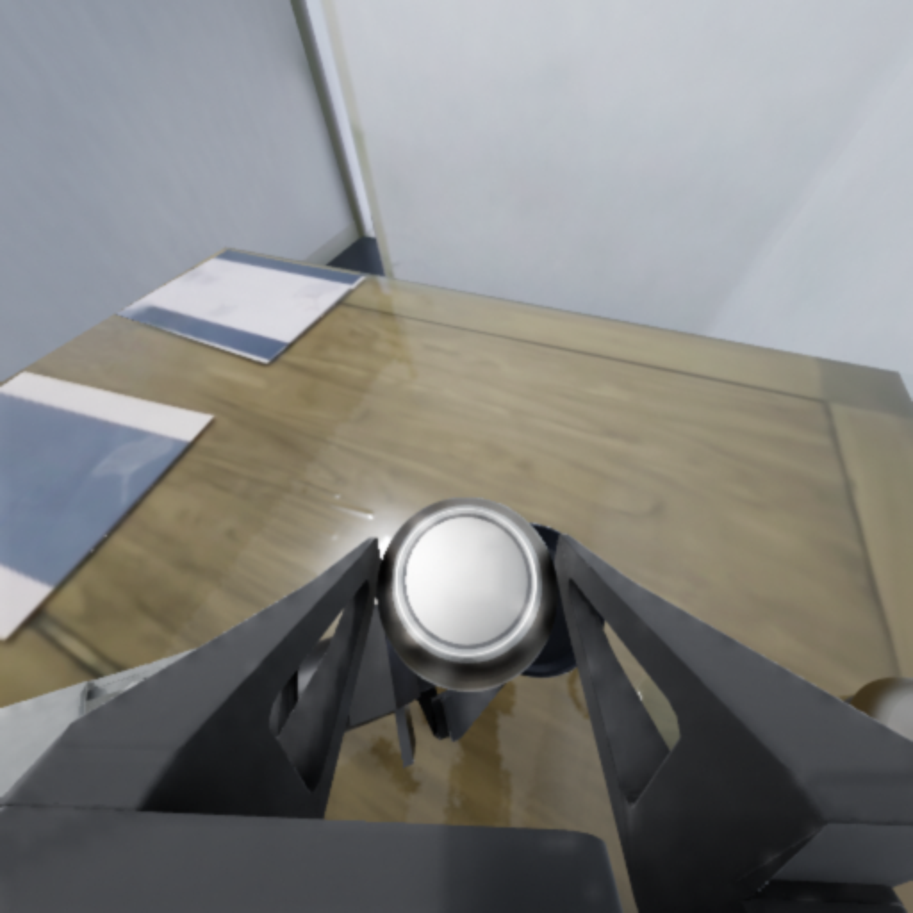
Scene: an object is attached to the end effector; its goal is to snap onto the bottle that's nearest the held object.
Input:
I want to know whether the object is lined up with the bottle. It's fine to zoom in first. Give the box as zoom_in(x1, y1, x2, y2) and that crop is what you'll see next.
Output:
zoom_in(160, 360, 690, 890)
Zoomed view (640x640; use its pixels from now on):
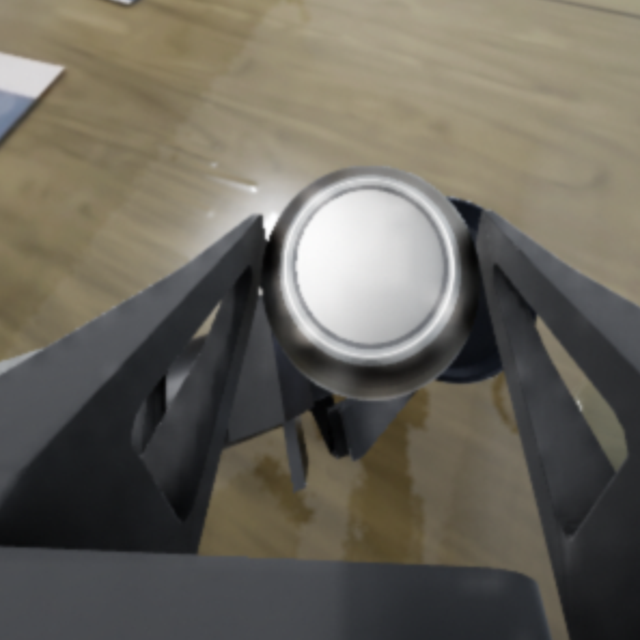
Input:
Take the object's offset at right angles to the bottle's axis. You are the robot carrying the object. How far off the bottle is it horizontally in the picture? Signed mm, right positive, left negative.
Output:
-26.1 mm
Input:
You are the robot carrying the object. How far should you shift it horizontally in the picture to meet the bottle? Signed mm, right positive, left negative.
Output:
+26.1 mm
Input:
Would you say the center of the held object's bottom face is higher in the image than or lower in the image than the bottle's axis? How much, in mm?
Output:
0.0 mm
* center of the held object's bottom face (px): (369, 268)
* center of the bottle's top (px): (447, 277)
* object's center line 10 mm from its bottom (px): (369, 260)
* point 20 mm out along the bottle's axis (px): (457, 265)
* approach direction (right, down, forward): [0.06, 0.54, 0.84]
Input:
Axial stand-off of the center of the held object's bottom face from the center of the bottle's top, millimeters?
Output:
Hard to tell from nearly end-on: roughly 6 to 21 mm. A look from the side would help.
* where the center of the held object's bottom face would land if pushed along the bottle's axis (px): (371, 278)
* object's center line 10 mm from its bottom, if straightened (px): (368, 260)
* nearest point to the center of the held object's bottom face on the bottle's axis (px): (456, 266)
